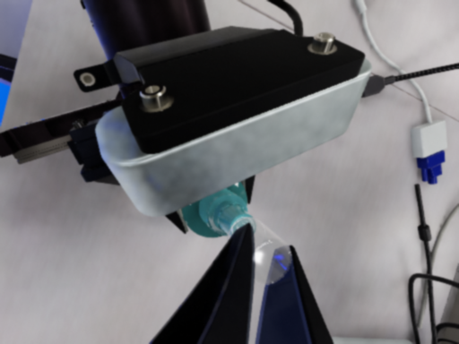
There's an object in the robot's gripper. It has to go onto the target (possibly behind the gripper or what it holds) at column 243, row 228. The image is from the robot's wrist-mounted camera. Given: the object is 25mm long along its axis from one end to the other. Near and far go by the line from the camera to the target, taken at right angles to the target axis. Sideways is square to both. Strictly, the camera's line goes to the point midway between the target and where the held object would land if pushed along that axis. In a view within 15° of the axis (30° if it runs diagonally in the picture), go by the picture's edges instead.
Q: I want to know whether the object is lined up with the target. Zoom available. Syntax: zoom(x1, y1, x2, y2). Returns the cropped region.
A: zoom(200, 200, 300, 300)
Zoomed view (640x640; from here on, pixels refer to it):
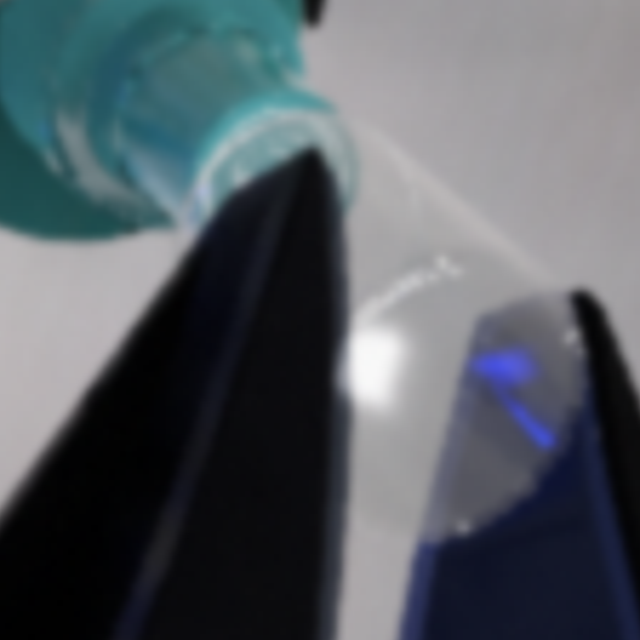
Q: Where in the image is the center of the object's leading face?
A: [299, 240]
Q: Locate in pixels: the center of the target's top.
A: [277, 182]
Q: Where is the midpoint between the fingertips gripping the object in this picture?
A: [403, 252]
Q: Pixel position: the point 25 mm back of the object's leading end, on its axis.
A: [451, 397]
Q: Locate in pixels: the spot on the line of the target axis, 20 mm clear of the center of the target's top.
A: [394, 287]
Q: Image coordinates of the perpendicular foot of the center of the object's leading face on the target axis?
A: [285, 189]
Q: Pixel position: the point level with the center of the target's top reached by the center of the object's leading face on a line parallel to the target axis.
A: [291, 232]
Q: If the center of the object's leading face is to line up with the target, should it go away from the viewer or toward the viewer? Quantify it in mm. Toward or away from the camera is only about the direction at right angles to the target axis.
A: Toward, 3.8 mm
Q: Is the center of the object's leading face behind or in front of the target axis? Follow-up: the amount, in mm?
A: Behind, 3.8 mm
